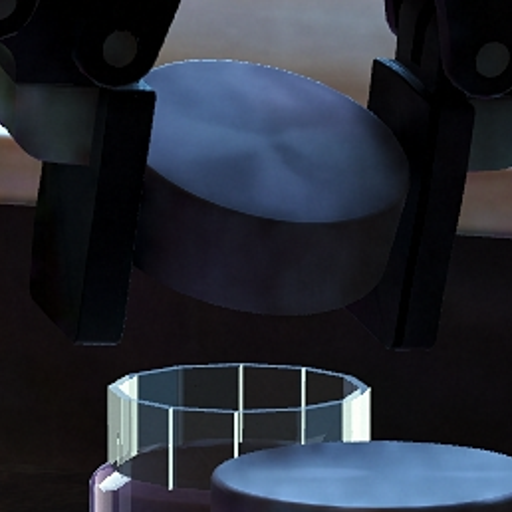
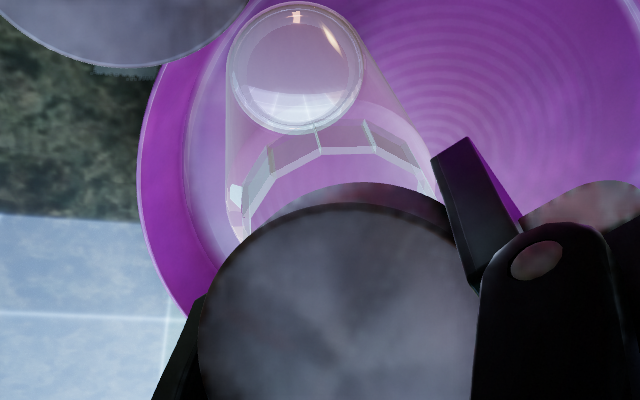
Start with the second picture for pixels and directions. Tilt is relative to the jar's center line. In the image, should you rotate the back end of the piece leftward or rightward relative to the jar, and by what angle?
Rightward, 13°
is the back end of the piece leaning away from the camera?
no
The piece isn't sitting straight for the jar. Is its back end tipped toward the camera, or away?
Toward
